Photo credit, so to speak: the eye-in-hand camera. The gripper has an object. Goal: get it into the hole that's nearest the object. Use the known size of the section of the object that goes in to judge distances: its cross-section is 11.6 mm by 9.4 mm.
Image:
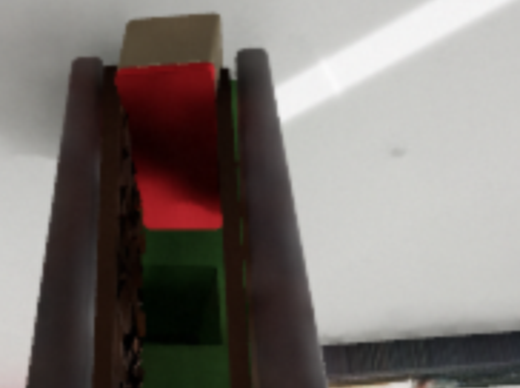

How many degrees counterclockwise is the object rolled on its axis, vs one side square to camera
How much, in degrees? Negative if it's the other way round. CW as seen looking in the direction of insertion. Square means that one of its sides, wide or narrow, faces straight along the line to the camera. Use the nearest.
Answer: -13
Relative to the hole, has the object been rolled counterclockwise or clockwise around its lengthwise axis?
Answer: Clockwise
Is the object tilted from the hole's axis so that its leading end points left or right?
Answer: Right
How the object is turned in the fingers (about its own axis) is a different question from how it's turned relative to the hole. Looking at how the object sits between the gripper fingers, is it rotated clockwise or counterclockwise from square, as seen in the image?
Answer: Clockwise
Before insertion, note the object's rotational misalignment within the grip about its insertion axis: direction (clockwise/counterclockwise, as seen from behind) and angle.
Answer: Clockwise, 8°
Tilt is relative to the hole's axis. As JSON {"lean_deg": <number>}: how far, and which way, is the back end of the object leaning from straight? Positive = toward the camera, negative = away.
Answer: {"lean_deg": 4}
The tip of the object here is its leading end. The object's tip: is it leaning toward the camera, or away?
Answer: away
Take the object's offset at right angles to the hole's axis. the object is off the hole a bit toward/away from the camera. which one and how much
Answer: away, 10 mm
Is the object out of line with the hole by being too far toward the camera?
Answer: No
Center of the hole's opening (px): (166,303)
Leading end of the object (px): (186,204)
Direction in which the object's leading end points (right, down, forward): [0.05, 0.57, 0.82]
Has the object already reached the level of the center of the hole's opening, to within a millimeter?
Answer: No
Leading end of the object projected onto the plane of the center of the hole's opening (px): (177,247)
